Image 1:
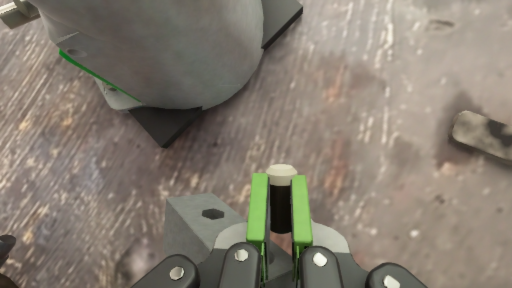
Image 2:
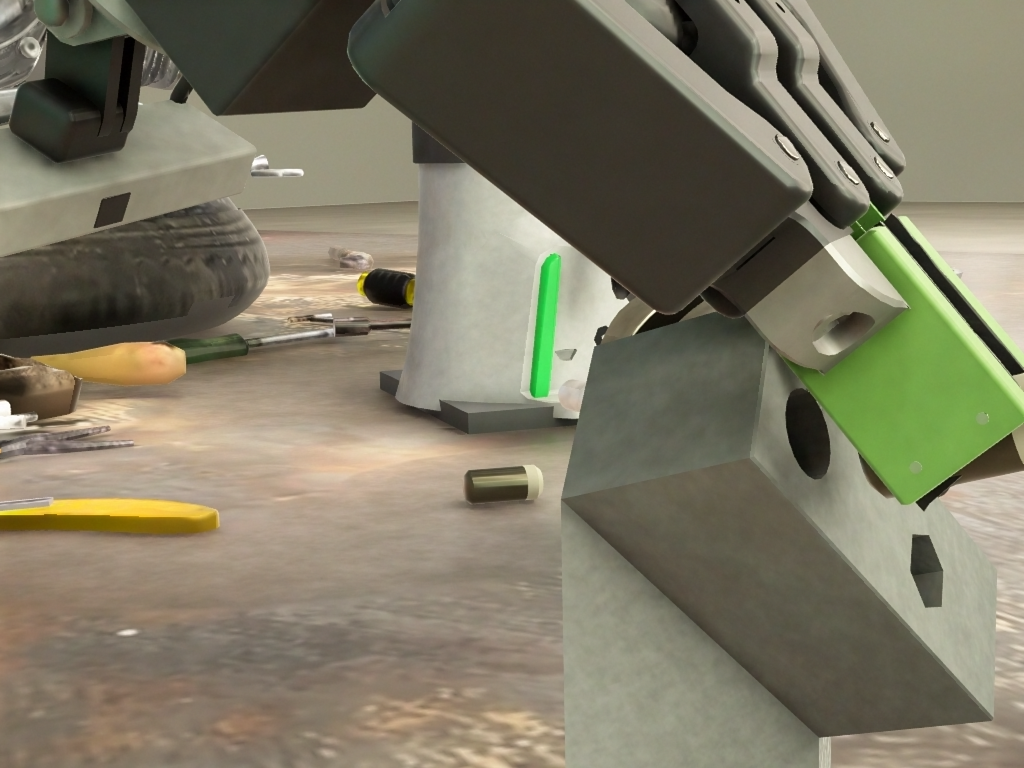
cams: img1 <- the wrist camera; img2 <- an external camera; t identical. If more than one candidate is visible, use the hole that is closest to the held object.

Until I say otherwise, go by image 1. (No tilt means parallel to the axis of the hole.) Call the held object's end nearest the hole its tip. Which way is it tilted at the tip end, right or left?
right

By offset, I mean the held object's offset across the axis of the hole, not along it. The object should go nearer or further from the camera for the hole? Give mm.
Nearer, 4.5 mm.

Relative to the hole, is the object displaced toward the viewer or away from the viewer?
Away from the viewer

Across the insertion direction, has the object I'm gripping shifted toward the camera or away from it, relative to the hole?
It has shifted away from the camera.

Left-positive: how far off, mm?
-8.7 mm

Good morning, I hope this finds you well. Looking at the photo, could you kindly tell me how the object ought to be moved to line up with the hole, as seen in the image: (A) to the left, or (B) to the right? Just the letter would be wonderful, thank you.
A
